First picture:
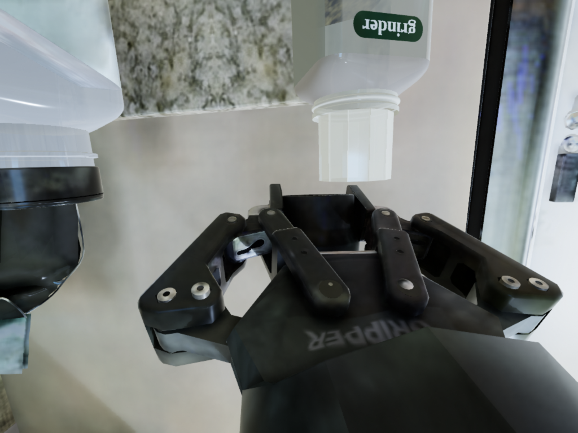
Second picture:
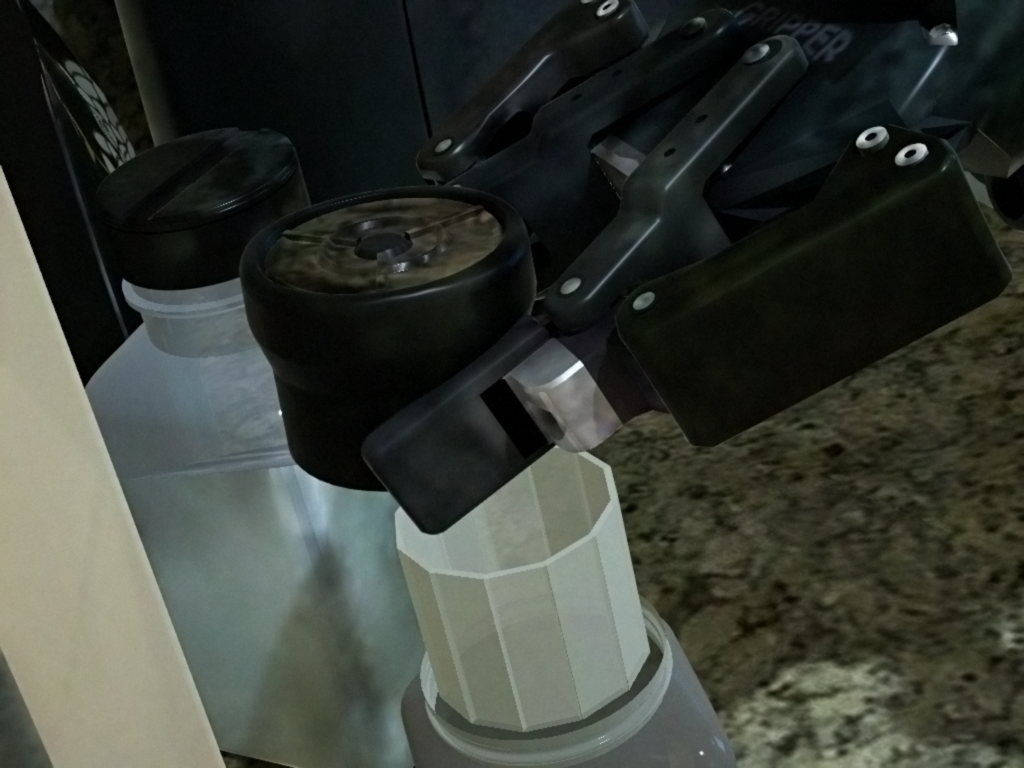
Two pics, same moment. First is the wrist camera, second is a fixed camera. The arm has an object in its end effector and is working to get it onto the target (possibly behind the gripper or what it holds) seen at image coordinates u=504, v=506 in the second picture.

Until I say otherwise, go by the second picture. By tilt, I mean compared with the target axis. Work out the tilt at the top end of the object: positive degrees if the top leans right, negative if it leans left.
+5°
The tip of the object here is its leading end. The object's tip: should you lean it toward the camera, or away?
away
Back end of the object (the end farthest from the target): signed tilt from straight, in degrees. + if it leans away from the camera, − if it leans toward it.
2°
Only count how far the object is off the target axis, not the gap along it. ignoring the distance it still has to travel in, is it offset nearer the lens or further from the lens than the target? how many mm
further from the lens, 19.3 mm
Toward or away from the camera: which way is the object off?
Away from the camera
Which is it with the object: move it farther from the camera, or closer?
Move it closer to the camera, 19.3 mm.
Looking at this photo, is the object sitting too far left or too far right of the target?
It's sitting too far left.
